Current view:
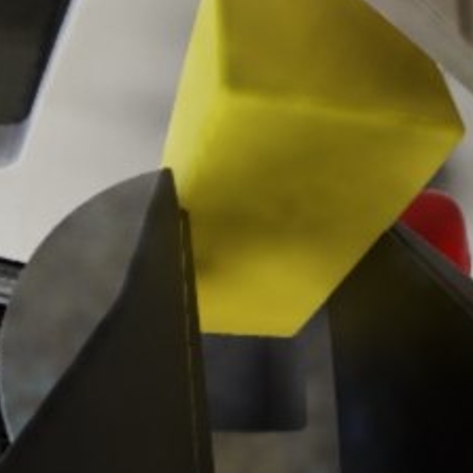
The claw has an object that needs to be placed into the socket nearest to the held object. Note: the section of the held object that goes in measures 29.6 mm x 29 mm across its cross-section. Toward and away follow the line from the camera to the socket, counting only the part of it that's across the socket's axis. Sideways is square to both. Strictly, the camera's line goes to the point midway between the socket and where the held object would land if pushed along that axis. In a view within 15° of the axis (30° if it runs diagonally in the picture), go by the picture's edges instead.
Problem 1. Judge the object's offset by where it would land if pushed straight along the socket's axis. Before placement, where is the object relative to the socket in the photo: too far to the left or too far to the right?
It's too far to the left.

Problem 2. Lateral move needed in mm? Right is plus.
11.6 mm

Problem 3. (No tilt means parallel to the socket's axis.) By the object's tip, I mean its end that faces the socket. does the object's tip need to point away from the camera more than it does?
yes

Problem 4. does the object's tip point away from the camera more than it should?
no

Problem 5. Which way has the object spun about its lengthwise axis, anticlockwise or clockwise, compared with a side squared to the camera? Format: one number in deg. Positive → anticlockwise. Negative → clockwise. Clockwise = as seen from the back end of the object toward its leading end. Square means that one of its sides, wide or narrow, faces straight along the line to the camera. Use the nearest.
24

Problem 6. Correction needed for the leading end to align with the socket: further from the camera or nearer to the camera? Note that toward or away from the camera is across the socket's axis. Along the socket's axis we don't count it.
nearer

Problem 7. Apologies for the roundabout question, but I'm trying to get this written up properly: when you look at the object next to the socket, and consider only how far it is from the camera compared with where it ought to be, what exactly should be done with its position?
Move it closer to the camera

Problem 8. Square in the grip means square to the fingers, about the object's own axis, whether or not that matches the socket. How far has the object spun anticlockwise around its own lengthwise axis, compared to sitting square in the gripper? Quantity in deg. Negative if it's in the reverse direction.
1
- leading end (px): [220, 267]
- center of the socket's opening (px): [230, 356]
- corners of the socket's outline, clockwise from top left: [155, 281], [301, 289], [307, 431], [147, 428]
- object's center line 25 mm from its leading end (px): [254, 196]
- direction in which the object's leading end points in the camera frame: [-0.19, 0.66, 0.72]
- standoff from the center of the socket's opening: 14.3 mm
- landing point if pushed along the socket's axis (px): [208, 291]
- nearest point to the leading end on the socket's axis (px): [244, 340]
